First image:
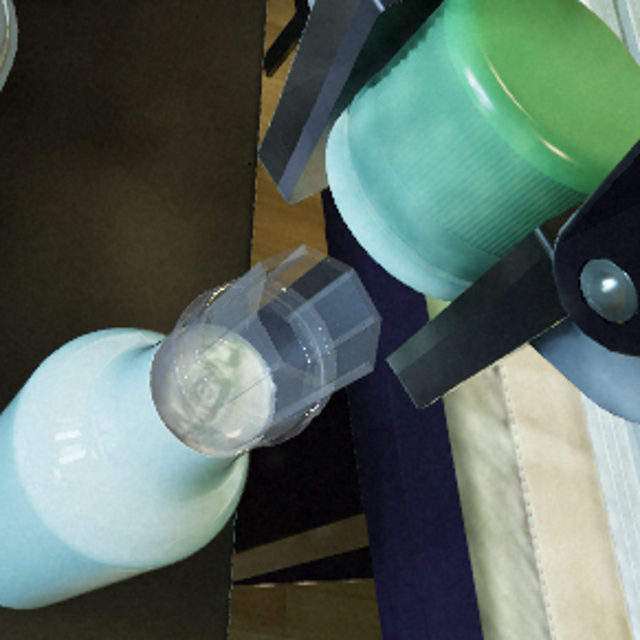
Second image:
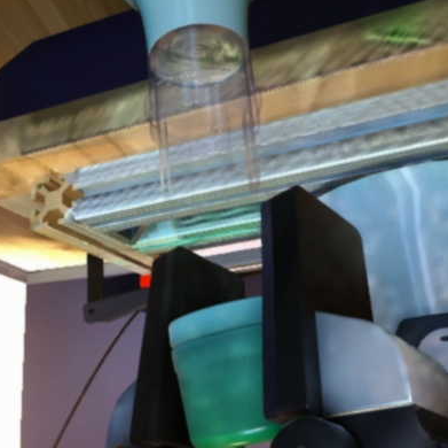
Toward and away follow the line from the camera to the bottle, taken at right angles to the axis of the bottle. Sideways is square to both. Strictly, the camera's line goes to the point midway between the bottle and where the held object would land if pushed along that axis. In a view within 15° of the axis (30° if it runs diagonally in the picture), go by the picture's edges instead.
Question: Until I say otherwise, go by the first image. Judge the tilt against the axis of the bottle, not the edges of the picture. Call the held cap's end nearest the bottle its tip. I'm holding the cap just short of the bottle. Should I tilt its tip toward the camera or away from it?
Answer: Away from the camera.
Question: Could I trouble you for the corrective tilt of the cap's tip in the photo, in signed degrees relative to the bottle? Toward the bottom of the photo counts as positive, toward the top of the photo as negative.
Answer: -5°
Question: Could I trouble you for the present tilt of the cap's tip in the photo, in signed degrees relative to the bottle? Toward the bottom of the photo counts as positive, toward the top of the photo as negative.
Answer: +5°
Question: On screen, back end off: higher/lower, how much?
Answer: Higher, 5°
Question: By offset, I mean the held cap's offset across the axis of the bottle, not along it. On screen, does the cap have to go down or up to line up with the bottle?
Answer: Down
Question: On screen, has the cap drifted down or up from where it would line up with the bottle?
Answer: Up
